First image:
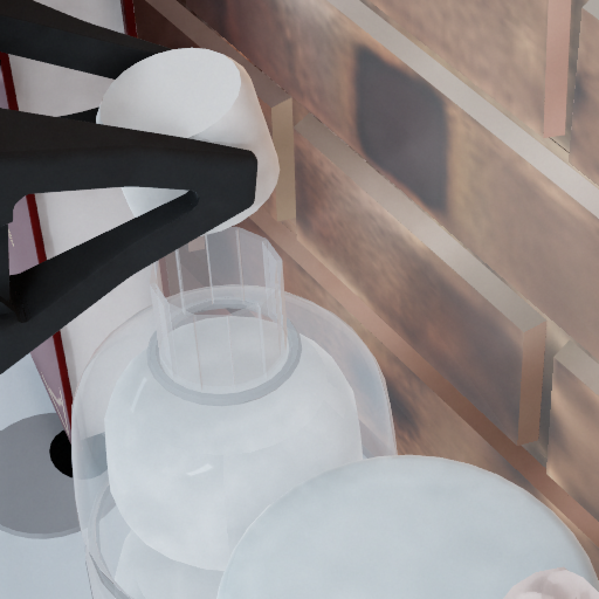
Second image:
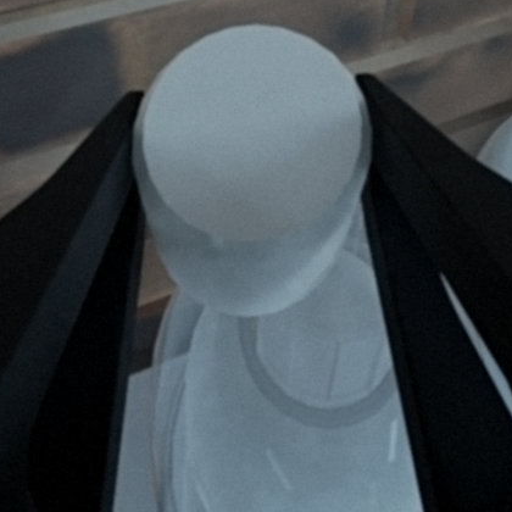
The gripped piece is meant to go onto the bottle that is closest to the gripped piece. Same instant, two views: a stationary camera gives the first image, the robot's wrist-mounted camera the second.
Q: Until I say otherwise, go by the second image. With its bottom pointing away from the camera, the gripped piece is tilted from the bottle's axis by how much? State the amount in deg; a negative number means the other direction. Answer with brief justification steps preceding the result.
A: If it were straight, the gripped piece would be seen about 32° from end-on
It's seen about 20° from end-on
Its upper end leans 32 - 20 = 12° closer to the camera, so its bottom points farther from the camera
Answer: 12
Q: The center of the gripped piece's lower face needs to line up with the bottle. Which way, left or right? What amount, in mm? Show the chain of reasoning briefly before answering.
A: Bottom at (251, 196), bottle at (333, 250)
Gap along the axis ≈ 14.7 mm
Pushed straight on, it lands at (250, 240)
Its miss has a component of 83.8 px left
Scale that way ≈ 5.24 px/mm
Offset = 83.8 / 5.24 = 16.0 mm
Answer: Right, 16.0 mm
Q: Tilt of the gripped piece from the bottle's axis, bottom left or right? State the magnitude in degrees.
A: Left, 1°
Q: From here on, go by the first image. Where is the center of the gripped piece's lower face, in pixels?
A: (203, 182)
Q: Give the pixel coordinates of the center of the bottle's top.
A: (215, 271)
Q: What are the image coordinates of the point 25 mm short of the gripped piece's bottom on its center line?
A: (173, 108)
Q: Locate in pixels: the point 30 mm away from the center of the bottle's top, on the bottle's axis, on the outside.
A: (206, 179)
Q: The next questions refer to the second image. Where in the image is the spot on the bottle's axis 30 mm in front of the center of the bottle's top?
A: (348, 153)
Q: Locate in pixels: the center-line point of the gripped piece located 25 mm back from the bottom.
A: (251, 135)
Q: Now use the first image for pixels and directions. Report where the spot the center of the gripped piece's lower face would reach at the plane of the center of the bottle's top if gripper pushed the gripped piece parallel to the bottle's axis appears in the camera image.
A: (208, 226)
